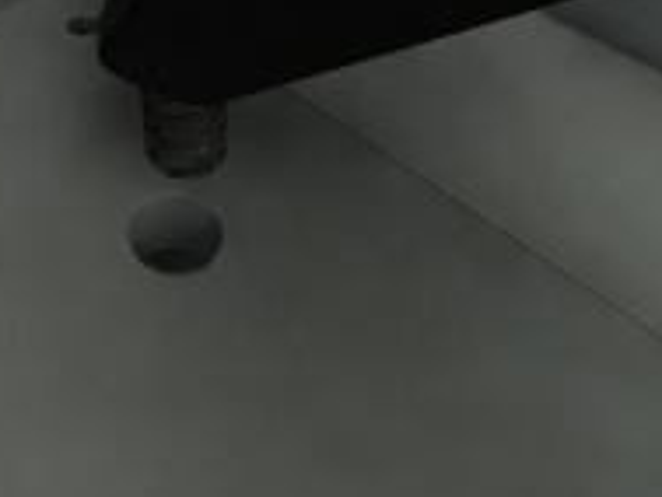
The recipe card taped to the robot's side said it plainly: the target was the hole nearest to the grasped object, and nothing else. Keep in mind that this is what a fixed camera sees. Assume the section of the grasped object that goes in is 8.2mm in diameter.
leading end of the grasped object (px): (186, 150)
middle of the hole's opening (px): (174, 231)
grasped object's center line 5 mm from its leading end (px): (184, 117)
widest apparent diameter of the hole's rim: 93 px
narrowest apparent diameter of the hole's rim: 78 px
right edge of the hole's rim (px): (221, 233)

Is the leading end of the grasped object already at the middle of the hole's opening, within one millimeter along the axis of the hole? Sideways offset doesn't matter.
yes
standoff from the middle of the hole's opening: 0.5 mm
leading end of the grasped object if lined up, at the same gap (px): (175, 228)
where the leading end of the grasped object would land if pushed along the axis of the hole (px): (185, 153)

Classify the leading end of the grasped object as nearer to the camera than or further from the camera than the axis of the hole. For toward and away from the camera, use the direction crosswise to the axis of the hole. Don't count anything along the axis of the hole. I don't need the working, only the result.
further

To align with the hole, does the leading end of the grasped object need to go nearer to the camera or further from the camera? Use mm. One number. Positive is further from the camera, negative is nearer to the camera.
-9.7

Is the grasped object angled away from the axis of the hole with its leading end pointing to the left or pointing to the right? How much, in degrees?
4 deg right

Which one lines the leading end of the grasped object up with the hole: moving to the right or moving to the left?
left

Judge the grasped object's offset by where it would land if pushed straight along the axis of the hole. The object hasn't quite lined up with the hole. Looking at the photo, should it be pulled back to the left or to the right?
It should be pulled back to the left.

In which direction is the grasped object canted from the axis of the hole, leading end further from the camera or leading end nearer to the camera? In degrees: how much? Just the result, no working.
0 deg

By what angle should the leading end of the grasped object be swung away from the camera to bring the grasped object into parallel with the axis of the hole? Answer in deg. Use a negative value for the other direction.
0
